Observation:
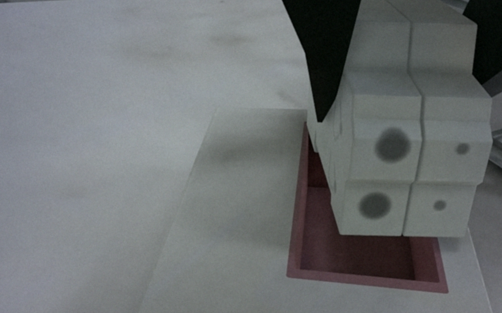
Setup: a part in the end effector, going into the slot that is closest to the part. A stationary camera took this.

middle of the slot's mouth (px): [361, 189]
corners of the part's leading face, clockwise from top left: [306, 124], [394, 124], [464, 239], [340, 241]
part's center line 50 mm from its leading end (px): [395, 10]
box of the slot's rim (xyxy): [292, 126, 439, 282]
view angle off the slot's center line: 54°
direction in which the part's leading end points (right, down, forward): [-0.03, 0.87, 0.50]
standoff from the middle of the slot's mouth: 6 mm
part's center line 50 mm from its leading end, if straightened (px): [386, 14]
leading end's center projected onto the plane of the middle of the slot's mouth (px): [371, 189]
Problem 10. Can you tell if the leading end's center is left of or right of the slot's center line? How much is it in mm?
right, 3 mm
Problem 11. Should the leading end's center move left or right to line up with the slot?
left
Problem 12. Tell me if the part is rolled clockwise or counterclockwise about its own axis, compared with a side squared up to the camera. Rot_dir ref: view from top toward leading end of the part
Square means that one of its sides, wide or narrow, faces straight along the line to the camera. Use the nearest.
counterclockwise
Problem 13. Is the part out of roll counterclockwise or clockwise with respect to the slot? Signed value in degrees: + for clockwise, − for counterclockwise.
-10
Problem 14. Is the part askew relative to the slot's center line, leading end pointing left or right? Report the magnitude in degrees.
left, 3°
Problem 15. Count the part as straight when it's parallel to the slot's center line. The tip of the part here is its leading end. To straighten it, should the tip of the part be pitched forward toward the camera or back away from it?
The tip should be pitched back away from the camera.
